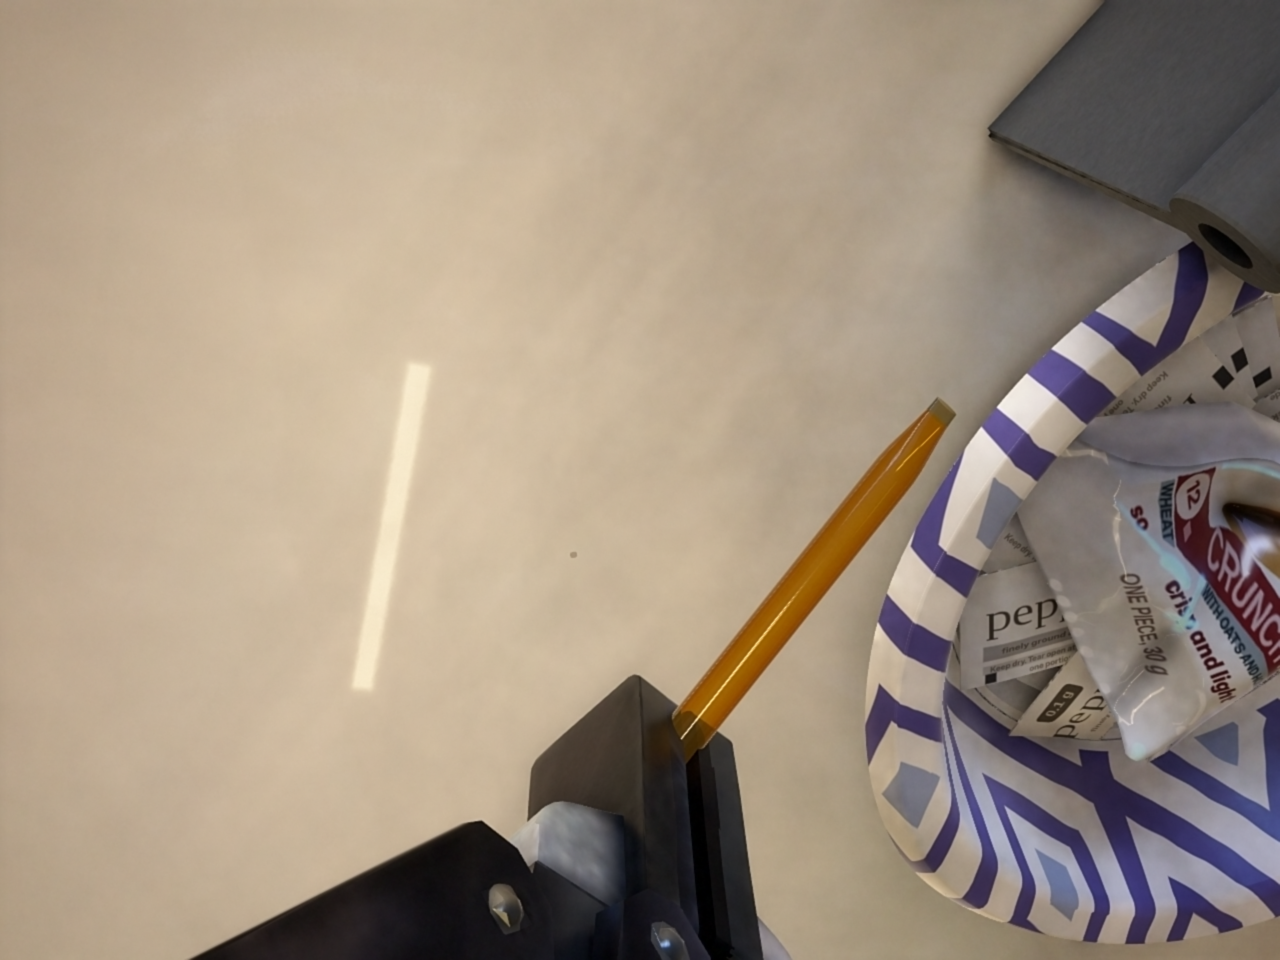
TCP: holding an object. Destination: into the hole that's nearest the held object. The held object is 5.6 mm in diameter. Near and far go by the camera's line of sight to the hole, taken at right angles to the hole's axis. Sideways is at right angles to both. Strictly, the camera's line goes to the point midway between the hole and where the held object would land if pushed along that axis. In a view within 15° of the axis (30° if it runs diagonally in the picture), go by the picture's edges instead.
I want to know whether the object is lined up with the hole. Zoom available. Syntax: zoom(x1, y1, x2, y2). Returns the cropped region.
zoom(690, 0, 1280, 590)
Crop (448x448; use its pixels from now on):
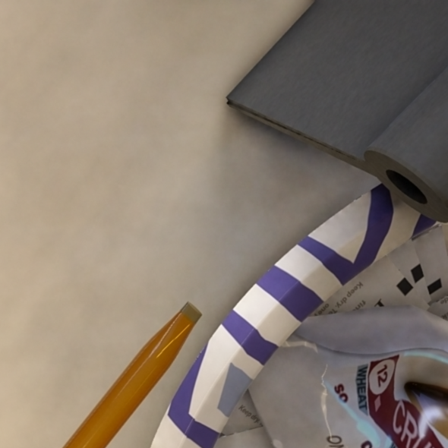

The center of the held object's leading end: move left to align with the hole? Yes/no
No

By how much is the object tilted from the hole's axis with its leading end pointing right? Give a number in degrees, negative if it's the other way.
-6

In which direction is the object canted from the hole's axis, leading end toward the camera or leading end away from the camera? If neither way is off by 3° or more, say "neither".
Away

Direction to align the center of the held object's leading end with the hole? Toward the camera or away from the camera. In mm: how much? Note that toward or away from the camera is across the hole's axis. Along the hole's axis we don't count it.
Toward, 0.9 mm

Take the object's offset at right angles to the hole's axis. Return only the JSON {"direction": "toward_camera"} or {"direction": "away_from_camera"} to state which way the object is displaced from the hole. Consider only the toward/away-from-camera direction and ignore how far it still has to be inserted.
{"direction": "away_from_camera"}

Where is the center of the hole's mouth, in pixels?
[406, 186]

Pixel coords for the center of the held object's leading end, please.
[194, 308]

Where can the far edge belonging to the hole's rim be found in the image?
[400, 191]

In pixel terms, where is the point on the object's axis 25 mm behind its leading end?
[100, 427]

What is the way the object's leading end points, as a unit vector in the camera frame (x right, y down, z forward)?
[0.62, -0.78, 0.00]

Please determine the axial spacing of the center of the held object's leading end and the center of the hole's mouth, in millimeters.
34.6 mm

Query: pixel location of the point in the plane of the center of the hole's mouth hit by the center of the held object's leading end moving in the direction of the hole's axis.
[354, 145]

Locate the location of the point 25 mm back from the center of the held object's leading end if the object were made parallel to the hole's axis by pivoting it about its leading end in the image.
[89, 415]

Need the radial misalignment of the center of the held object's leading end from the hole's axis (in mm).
10.0 mm
